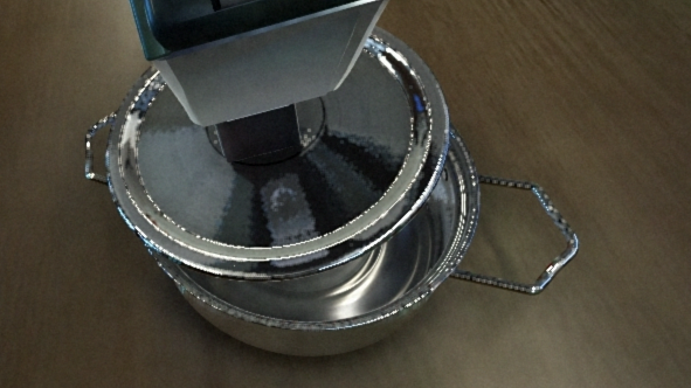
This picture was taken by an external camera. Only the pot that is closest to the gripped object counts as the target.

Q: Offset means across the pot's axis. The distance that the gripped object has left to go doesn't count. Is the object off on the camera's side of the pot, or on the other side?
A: the other side
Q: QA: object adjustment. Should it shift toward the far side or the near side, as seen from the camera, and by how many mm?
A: Near side, 6.3 mm
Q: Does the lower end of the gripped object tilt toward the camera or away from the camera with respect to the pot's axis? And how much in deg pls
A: away, 2°
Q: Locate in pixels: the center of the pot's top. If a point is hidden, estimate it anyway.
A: (294, 165)
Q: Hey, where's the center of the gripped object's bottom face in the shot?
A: (266, 125)
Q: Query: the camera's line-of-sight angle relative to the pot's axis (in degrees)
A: 39°
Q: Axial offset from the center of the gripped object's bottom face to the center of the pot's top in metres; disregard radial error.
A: 0.0112 m
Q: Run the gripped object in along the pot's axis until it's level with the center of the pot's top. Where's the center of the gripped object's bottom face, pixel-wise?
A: (267, 150)
